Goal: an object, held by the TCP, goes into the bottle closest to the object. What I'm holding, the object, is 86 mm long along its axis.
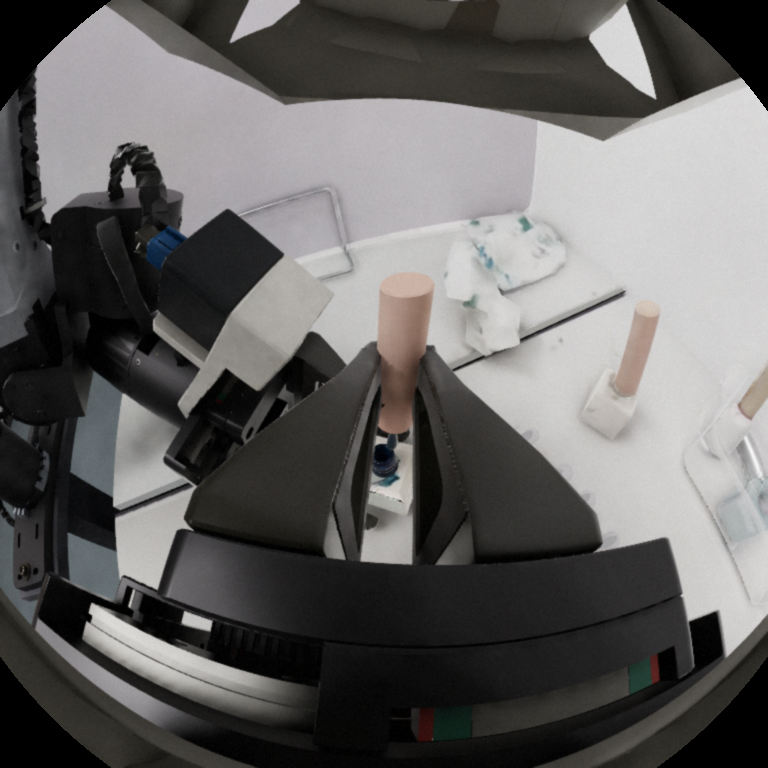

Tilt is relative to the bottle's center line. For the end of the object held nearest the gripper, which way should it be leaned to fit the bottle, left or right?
left
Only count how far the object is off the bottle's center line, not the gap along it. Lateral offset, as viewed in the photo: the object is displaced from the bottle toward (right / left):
Right
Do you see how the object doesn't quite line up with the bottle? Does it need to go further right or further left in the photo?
It needs to go further left.
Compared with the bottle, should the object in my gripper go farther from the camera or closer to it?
It should go closer to the camera.
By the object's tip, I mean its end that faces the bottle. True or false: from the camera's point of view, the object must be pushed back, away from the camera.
False
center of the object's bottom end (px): [391, 446]
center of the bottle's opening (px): [381, 454]
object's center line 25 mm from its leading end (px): [394, 416]
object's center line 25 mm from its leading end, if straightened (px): [386, 417]
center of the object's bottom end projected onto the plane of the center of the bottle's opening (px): [392, 448]
